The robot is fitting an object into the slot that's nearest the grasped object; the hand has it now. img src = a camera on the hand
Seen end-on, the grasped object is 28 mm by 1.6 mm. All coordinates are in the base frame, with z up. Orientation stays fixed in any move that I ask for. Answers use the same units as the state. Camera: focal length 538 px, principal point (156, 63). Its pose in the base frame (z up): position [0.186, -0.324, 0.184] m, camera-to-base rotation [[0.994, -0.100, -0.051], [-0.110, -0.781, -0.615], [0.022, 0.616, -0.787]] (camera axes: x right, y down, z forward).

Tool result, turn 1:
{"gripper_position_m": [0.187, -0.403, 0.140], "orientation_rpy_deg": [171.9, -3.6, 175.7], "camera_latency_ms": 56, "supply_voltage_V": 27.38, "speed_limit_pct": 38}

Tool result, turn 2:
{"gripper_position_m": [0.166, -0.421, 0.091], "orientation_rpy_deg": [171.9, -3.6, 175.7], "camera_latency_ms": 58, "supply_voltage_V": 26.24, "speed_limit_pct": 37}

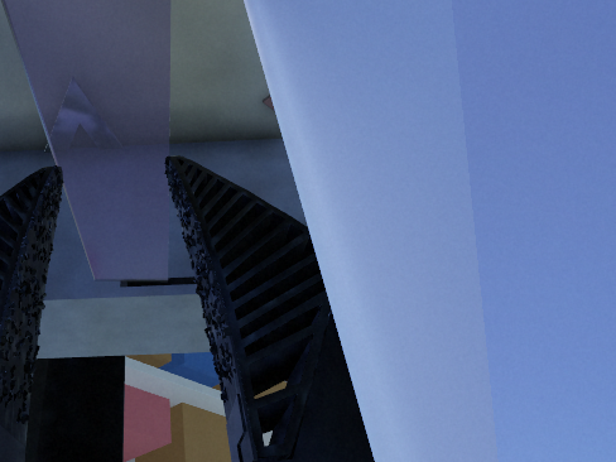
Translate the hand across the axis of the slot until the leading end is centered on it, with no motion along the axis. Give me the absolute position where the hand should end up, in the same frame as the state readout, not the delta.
[0.178, -0.422, 0.091]
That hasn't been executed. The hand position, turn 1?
[0.187, -0.403, 0.140]
